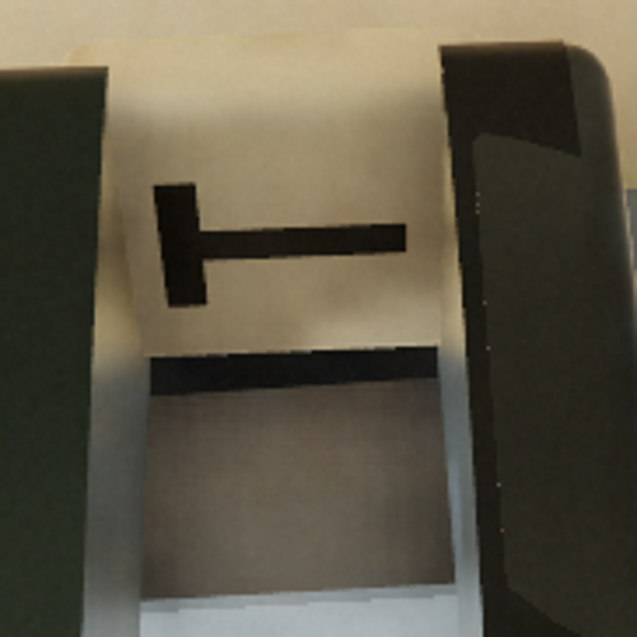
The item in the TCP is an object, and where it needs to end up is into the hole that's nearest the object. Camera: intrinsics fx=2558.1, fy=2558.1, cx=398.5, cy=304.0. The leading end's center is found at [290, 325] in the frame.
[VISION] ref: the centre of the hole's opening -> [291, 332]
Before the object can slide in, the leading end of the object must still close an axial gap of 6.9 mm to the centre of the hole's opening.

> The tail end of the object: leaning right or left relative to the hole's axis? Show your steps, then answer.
Leading end at [290, 325]
10 mm back along its center line: [282, 195]
If it were straight, that would be at [257, 198]
The difference has a component of 25.2 px right
At about 21.82 px/mm, that's 25.2 / 21.82 = 1.2 mm
Its tail end leans asin(1.2 / 10) = 7° that way, so its leading end points left
Final answer: right
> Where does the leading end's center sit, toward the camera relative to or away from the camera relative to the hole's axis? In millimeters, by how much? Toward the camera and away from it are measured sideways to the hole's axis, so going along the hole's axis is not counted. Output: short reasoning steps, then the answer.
Leading end at [290, 325], hole at [291, 332]
Gap along the axis ≈ 6.9 mm
Pushed straight in, it lands at [311, 403]
Its miss has a component of 73.7 px toward the camera
Scale that way ≈ 15.66 px/mm
Offset = 73.7 / 15.66 = 4.7 mm
Final answer: toward, 4.7 mm
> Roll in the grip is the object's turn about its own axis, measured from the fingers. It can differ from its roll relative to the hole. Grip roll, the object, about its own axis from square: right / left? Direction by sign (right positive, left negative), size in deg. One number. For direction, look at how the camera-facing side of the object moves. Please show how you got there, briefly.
Across its leading end, its midline runs from [99, 333] to [480, 317]
Square in the fingers, that would run from [99, 332] to [480, 317]
So it's rolled about 0°
Final answer: 0
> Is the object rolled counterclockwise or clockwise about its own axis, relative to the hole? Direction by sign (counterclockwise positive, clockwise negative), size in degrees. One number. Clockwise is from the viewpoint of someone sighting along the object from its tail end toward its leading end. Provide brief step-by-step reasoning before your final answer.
Across its leading end, its midline runs from [99, 333] to [480, 317]
Matched to the hole, that would run from [100, 324] to [481, 325]
So it's rolled about 3° counterclockwise
Final answer: 3
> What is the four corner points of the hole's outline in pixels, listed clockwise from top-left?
[93, 292], [497, 264], [499, 374], [82, 400]
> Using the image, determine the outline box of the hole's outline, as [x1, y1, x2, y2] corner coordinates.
[82, 264, 499, 400]
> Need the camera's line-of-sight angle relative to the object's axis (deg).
37 degrees
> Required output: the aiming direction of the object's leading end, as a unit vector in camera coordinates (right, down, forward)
[0.00, 0.60, 0.80]
